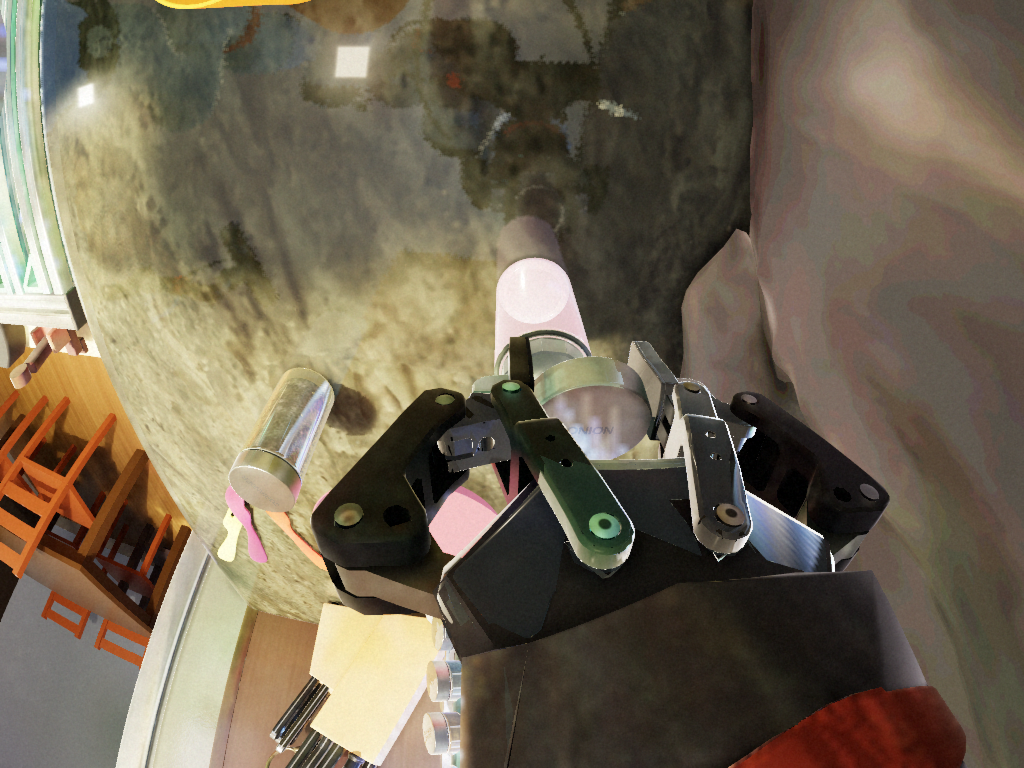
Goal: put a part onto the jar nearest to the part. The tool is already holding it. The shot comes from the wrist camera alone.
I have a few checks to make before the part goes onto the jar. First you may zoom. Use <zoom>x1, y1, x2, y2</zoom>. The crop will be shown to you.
<zoom>470, 250, 740, 520</zoom>
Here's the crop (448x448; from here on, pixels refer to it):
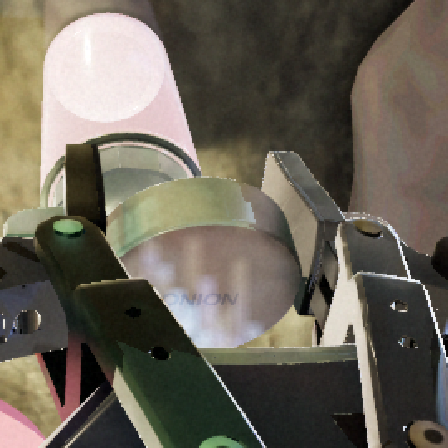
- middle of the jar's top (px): (127, 229)
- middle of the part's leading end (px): (190, 251)
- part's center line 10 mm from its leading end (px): (197, 287)
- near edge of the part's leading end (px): (180, 177)
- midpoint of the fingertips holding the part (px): (175, 185)
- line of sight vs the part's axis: 48.5°
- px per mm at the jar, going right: 4.0
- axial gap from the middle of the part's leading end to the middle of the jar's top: 23.2 mm
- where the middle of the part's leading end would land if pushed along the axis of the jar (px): (176, 187)
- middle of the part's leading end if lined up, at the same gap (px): (135, 295)
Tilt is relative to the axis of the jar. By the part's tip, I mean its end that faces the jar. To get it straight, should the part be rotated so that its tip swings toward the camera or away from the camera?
Away from the camera
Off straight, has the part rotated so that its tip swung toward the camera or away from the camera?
Toward the camera
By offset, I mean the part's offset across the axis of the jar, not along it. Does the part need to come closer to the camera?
No.
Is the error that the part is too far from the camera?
No
